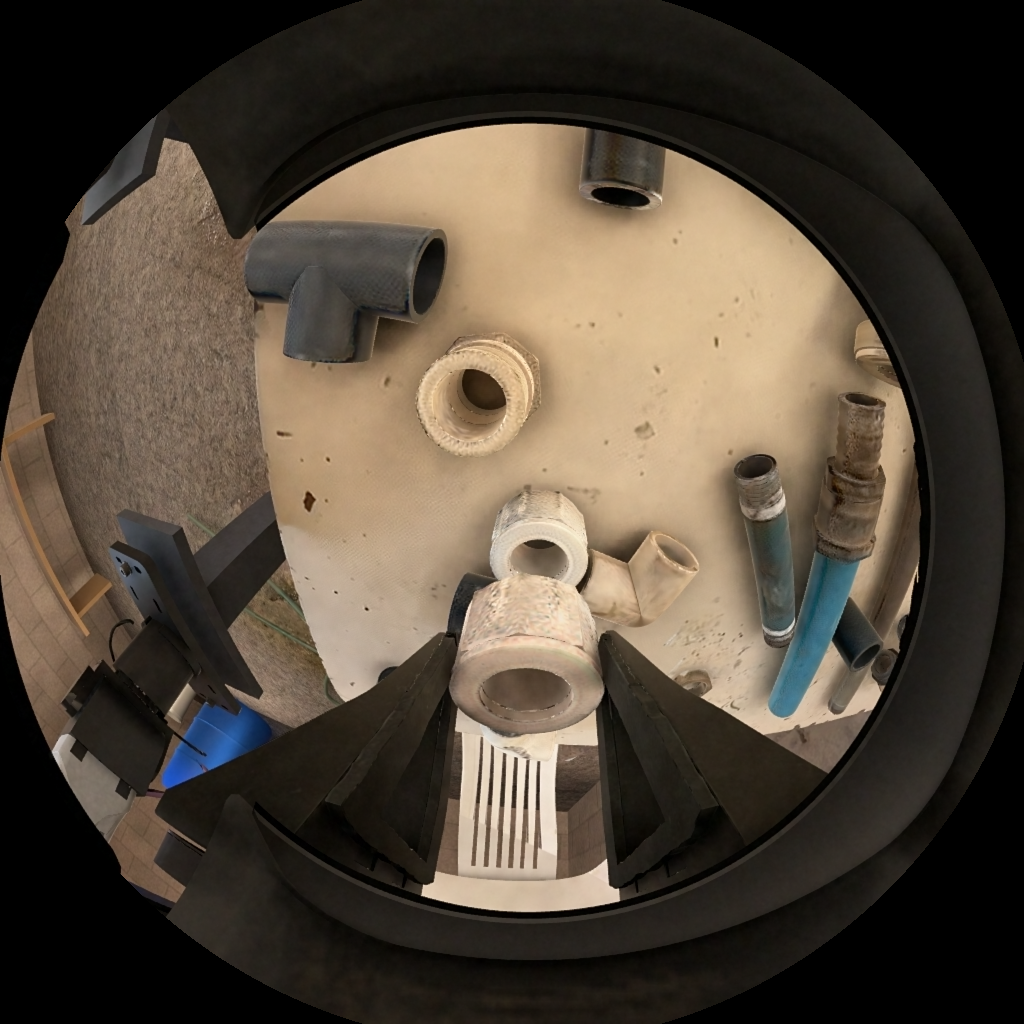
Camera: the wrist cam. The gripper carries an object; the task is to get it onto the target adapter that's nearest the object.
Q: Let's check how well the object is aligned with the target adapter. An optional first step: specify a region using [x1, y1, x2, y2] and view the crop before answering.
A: [360, 410, 680, 730]
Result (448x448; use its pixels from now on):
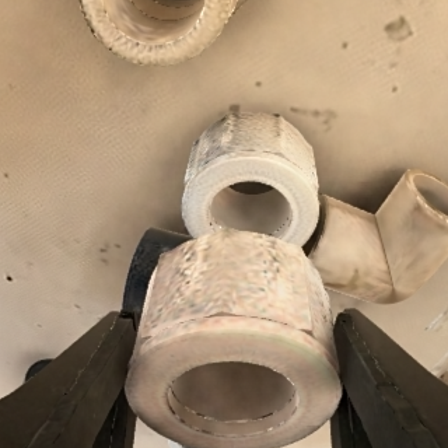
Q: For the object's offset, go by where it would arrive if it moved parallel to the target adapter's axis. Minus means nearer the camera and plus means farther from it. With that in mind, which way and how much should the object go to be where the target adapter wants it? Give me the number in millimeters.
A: +3.8 mm
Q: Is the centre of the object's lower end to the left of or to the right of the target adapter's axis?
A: left
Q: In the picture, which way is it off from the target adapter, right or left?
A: left
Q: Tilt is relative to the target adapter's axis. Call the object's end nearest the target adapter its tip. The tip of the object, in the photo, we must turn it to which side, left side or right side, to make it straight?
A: right
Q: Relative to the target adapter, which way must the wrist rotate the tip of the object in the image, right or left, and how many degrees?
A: Right, 1.6 degrees
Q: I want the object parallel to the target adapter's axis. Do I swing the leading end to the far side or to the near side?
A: near side
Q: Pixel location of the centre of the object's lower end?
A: (235, 301)
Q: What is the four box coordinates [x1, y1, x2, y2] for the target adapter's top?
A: [181, 156, 318, 266]
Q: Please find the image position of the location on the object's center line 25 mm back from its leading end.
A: (232, 394)
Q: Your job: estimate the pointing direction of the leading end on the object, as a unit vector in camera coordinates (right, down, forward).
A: [0.06, -0.43, 0.90]
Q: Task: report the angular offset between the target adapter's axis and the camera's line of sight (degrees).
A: 37.2 degrees
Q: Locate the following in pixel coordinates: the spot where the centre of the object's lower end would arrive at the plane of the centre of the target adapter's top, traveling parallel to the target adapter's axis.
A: (242, 204)
